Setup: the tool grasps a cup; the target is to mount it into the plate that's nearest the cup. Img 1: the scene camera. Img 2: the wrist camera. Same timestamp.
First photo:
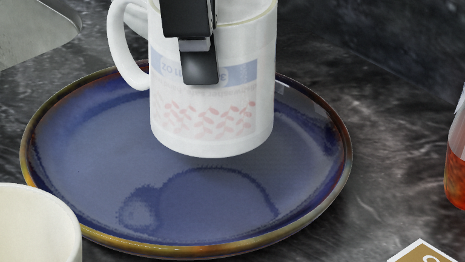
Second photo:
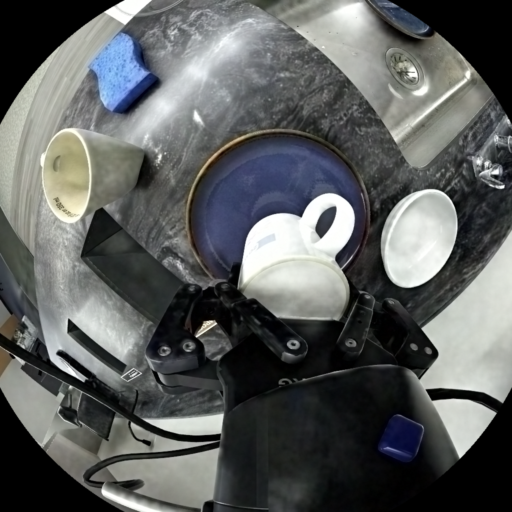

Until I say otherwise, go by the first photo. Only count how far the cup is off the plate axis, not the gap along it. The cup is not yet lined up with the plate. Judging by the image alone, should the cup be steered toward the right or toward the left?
Toward the left
